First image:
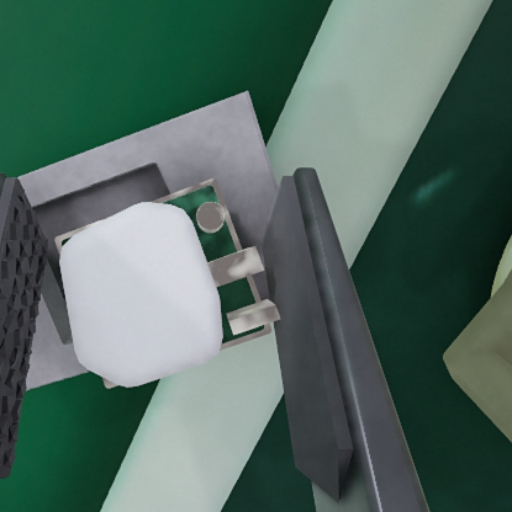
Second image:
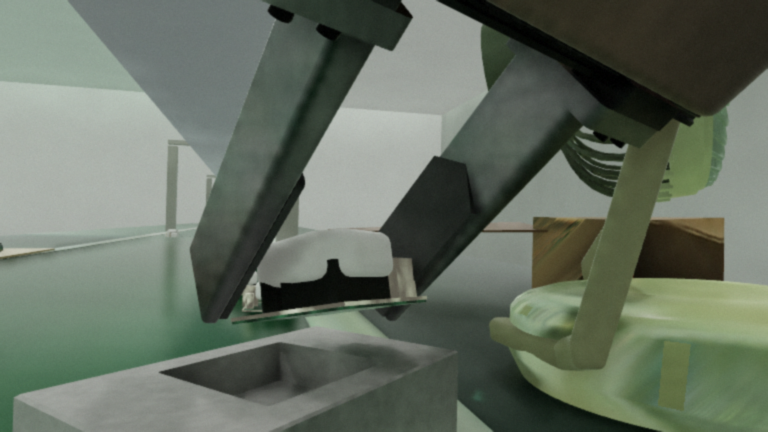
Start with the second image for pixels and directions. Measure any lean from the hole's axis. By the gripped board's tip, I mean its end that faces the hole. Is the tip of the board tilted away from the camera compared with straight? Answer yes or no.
no
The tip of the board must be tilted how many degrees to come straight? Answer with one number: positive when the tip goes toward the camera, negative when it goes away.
-11°
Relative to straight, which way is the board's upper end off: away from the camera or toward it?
Its upper end is off away from the camera.
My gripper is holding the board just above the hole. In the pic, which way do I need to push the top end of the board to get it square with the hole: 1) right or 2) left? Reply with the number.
1
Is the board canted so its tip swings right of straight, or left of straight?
Right
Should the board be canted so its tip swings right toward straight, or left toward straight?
Left
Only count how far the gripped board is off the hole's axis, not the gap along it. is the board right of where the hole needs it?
yes
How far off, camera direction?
5.3 mm too far from the camera.
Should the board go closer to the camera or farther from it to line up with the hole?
Closer
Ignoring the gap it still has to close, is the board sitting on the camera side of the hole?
No
